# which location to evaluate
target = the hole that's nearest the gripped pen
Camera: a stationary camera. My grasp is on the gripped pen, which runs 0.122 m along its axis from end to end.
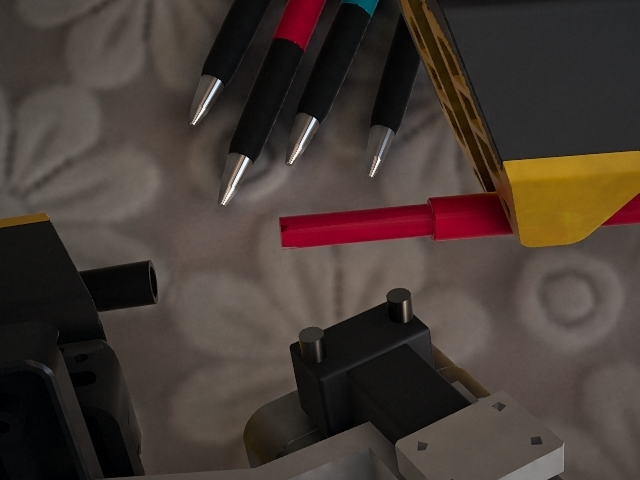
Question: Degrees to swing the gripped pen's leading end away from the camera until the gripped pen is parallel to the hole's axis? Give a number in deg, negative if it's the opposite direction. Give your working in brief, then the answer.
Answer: If it were straight, the gripped pen would be seen about 88° from end-on
It's seen about 93° from end-on
Its back end leans 93 - 88 = 5° further from the camera, so its leading end points nearer to the camera
Final answer: 5
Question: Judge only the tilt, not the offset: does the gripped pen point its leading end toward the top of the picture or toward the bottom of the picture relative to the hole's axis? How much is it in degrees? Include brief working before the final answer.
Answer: Leading end at (280, 233)
50 mm back along its center line: (494, 214)
If it were straight, that would be at (496, 200)
The difference has a component of 13.8 px toward the bottom of the picture
At about 4.33 px/mm, that's 13.8 / 4.33 = 3.2 mm
Its back end leans asin(3.2 / 50) = 4° that way, so its leading end points toward the top of the picture
Final answer: Up, 4°
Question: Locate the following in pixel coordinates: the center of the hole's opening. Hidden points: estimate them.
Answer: (153, 282)
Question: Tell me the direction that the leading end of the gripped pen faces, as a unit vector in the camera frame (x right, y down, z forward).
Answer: [-0.99, 0.09, -0.08]
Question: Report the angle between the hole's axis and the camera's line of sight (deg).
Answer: 81°
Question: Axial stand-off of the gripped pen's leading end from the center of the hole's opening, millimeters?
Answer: 30.4 mm
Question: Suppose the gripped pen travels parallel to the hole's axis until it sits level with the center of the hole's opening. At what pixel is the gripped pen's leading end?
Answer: (149, 253)
